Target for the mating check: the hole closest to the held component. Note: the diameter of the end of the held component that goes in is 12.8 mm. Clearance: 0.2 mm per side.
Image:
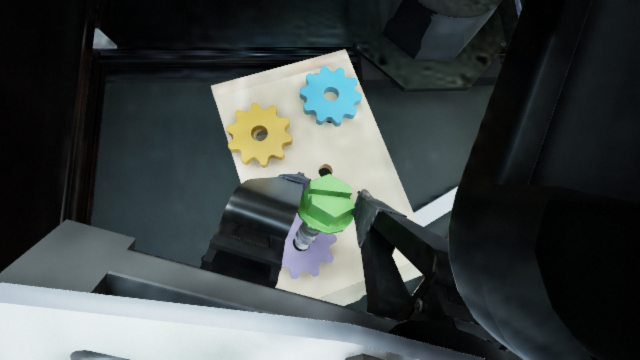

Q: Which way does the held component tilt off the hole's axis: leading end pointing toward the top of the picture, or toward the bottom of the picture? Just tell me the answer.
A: Down
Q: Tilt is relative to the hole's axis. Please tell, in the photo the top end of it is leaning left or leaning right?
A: right
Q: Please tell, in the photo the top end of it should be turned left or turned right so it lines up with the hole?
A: left
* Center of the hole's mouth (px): (301, 242)
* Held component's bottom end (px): (302, 242)
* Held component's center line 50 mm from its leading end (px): (327, 204)
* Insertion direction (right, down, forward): [-0.07, 0.22, 0.97]
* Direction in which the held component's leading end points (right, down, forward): [-0.32, 0.57, 0.75]
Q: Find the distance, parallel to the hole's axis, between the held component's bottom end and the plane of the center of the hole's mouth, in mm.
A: Unclear when looking along the axis: roughly 14 to 39 mm. A look from the side would settle it.
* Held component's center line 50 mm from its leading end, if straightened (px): (303, 239)
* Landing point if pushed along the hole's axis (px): (301, 243)
